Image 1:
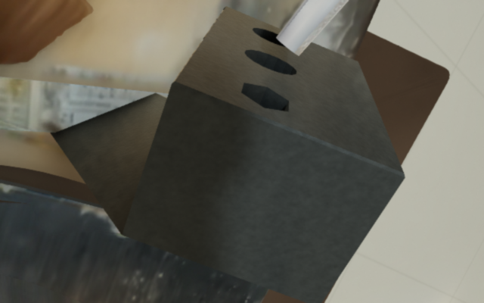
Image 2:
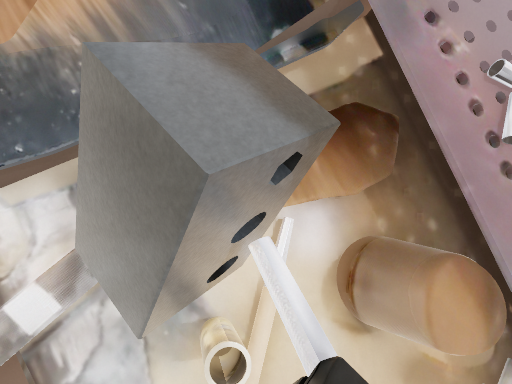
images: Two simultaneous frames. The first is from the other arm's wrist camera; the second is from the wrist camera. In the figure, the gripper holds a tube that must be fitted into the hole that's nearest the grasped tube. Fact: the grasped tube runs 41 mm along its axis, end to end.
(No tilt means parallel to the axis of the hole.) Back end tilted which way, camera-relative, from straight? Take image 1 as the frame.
Away from the camera.

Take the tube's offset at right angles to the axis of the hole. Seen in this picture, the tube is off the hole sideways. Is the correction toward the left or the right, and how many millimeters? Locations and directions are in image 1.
Toward the left, 2 mm

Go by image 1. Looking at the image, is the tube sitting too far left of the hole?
No

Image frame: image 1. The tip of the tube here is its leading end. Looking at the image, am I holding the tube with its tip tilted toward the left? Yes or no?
Yes

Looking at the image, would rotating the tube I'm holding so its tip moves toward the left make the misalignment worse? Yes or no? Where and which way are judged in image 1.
Yes

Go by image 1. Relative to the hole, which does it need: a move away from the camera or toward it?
away

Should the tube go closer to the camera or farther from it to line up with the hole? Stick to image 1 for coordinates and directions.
Farther

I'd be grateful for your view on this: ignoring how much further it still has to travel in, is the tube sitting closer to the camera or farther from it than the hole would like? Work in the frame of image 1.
closer
